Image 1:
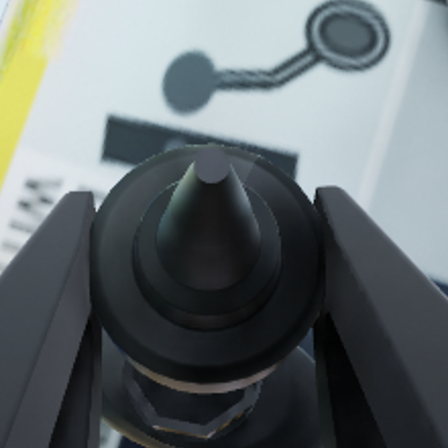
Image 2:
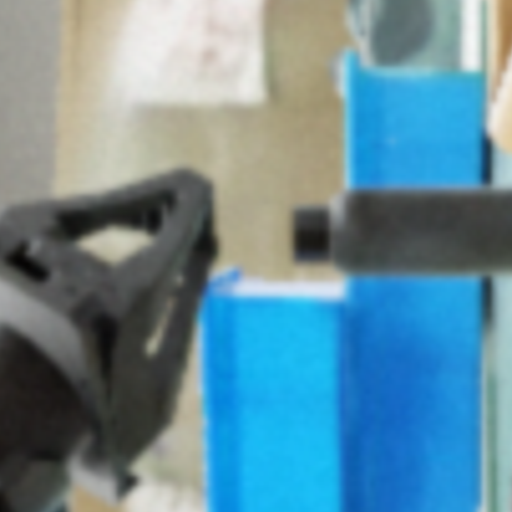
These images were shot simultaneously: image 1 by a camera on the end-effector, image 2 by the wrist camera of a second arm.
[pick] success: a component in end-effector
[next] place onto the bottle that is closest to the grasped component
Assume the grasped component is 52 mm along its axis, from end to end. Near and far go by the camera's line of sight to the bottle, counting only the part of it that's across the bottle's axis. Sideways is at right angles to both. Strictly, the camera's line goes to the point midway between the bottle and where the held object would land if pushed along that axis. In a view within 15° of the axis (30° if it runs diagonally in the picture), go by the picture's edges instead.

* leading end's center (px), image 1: (206, 284)
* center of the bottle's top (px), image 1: (192, 364)
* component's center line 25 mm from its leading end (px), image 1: (208, 242)
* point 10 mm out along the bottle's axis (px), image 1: (191, 356)
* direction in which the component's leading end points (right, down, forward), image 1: [-0.05, 0.16, 0.99]
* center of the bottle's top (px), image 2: (292, 234)
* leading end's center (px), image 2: (212, 217)
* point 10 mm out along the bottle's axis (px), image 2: (266, 234)
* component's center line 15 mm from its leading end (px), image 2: (172, 217)
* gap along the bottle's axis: 30.2 mm
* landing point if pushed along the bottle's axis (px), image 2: (292, 216)
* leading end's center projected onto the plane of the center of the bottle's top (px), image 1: (207, 319)

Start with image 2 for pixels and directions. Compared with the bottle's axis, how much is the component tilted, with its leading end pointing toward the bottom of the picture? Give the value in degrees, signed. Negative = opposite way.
0

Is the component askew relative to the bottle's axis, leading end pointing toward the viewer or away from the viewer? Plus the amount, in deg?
away, 1°

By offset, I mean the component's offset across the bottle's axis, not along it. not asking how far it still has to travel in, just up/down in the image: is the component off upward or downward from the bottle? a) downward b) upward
b

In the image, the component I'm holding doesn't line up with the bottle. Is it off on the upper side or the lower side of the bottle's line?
upper

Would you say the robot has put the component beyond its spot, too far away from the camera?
Yes

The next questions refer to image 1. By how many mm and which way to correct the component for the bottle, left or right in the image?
2.2 mm left

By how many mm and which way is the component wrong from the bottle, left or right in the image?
2.2 mm right

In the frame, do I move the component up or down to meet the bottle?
down

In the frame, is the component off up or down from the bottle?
up
